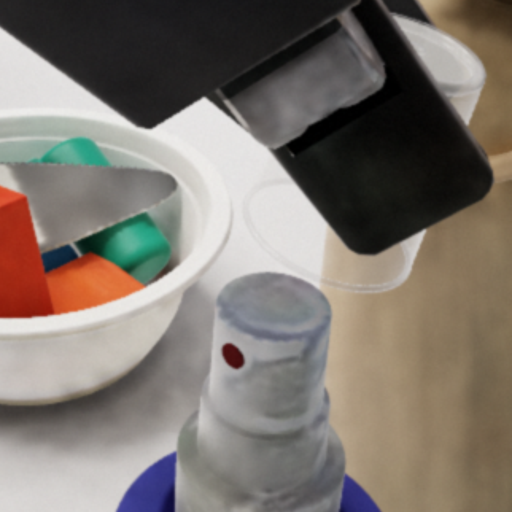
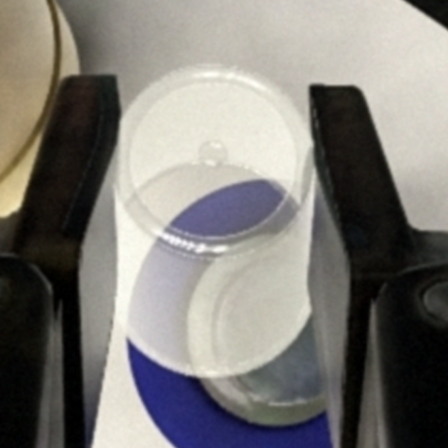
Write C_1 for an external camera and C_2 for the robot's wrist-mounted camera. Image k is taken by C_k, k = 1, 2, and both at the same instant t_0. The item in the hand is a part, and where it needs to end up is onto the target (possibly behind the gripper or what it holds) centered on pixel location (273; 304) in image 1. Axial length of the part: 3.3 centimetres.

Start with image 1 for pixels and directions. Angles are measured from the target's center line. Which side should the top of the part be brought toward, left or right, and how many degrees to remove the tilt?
Left, 16°
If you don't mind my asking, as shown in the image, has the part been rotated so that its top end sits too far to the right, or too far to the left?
Its top end sits 16° too far to the right.
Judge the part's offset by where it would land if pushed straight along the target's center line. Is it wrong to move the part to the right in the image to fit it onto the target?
Yes
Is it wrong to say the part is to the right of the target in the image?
No
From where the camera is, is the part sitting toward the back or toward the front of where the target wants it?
back
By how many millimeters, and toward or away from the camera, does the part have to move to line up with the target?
10.9 mm toward the camera.
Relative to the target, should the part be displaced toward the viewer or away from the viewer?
Toward the viewer
